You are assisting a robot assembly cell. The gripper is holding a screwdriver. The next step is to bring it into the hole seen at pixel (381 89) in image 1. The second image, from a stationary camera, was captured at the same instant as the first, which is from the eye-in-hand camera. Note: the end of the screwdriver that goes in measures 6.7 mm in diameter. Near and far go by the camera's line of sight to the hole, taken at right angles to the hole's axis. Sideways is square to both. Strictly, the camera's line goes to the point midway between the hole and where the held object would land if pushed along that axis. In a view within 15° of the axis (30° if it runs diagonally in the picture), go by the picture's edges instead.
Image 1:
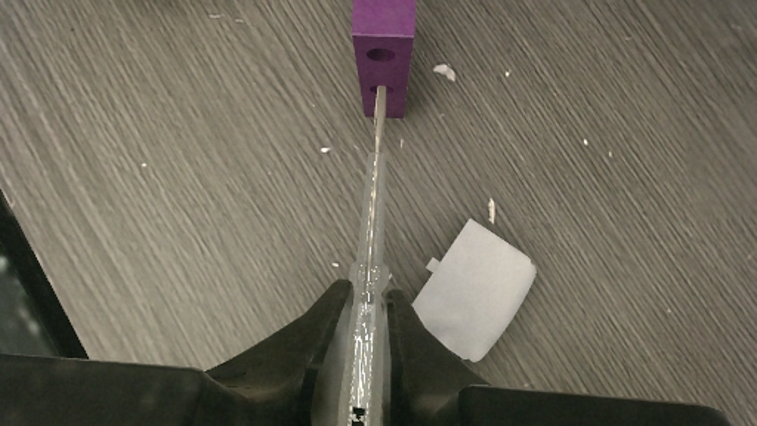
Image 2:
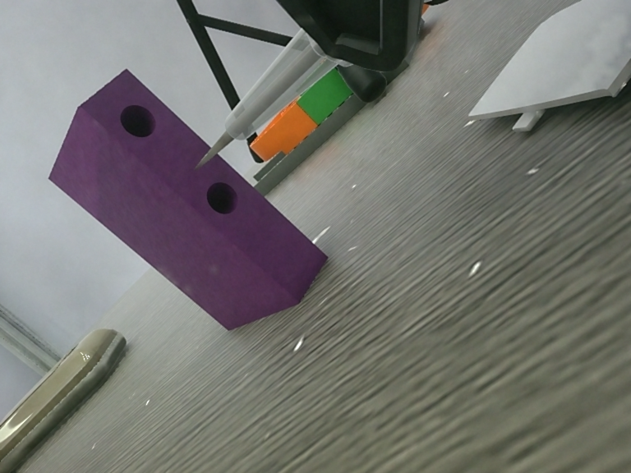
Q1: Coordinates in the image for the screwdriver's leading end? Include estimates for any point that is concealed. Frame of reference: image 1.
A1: [382, 86]

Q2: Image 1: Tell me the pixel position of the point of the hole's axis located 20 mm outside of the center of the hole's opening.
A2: [379, 144]

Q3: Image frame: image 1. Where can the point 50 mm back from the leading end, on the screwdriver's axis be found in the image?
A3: [371, 235]

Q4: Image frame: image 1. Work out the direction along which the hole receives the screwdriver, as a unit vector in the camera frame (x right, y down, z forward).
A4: [0.04, -0.99, 0.09]

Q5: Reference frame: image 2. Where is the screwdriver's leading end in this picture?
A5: [198, 166]

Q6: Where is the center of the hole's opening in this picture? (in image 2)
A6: [222, 198]

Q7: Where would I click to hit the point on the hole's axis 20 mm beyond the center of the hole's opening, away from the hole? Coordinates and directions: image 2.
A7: [257, 167]

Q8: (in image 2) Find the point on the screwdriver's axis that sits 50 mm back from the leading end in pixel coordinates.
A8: [301, 64]

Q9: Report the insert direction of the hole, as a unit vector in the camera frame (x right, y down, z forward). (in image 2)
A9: [-0.53, 0.29, 0.80]

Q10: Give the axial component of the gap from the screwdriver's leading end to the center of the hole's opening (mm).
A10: 2.7 mm

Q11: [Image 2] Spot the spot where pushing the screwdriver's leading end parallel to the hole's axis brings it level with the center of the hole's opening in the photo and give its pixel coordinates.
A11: [194, 170]

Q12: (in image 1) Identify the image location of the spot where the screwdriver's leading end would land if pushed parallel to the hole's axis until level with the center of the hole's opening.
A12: [382, 78]

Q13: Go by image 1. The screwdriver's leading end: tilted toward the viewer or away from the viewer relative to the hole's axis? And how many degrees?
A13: toward, 1.1°

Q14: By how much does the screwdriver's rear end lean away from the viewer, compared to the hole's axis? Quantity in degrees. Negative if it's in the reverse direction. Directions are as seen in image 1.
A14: +1.1

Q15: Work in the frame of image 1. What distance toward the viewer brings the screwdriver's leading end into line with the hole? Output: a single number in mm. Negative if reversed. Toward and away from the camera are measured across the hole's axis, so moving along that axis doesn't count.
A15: -9.8

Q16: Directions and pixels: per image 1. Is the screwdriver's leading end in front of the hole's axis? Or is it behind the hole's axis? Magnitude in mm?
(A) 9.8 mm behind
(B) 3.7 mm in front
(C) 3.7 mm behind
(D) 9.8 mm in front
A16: D

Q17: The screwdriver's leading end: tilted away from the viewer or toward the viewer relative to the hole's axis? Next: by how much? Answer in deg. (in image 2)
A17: away, 1.3°

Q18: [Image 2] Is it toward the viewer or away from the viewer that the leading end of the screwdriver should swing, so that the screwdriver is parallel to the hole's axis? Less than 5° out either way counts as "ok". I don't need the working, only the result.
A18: ok
